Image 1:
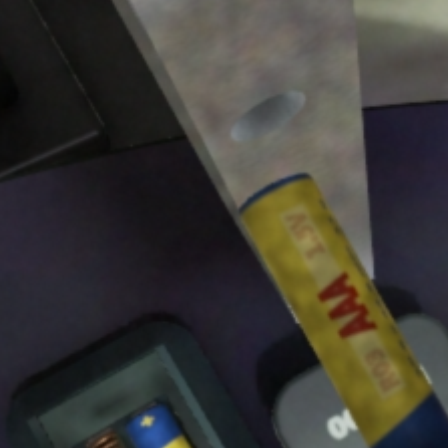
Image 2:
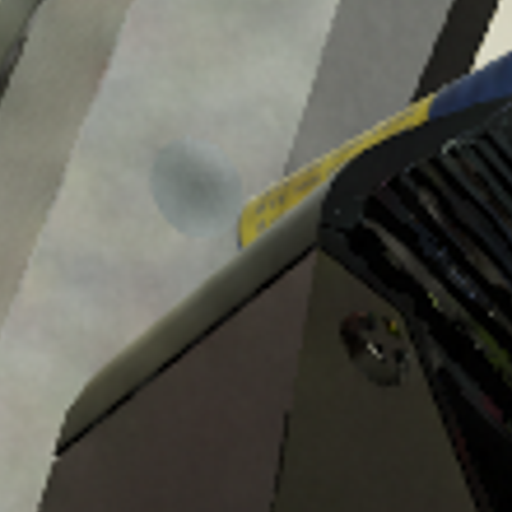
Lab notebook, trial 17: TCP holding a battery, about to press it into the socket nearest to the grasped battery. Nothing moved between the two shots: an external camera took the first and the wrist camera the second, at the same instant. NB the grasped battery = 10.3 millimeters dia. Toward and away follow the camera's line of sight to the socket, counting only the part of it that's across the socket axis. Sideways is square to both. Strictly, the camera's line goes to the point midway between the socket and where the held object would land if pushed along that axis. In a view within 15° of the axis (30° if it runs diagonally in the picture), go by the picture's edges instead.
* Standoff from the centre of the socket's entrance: 12.3 mm
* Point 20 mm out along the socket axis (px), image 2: [292, 134]
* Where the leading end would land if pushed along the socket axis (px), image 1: [225, 114]
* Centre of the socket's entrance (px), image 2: [197, 187]
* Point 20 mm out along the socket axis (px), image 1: [342, 234]
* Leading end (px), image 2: [274, 241]
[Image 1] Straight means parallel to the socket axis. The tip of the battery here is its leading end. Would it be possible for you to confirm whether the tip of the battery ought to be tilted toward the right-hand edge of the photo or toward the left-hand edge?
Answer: It ought to be tilted toward the left-hand edge.
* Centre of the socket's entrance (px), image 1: [268, 116]
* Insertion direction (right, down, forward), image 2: [-0.55, 0.31, 0.78]
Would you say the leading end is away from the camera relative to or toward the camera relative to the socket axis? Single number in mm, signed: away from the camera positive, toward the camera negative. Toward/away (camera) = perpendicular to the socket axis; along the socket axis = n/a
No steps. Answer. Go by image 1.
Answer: -8.1
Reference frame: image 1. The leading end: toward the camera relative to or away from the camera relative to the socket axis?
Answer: Toward
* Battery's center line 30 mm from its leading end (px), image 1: [388, 395]
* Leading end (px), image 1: [273, 191]
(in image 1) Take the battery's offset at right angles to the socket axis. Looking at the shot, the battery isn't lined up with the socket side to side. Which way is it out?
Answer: Left
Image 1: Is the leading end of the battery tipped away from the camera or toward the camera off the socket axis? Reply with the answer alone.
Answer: Toward
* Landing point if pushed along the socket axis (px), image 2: [216, 268]
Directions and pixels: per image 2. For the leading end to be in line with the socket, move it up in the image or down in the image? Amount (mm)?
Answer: Up, 8.9 mm
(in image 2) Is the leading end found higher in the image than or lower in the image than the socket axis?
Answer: Lower
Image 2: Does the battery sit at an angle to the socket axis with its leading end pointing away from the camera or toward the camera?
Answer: Toward
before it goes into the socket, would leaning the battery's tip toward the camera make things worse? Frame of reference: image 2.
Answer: yes
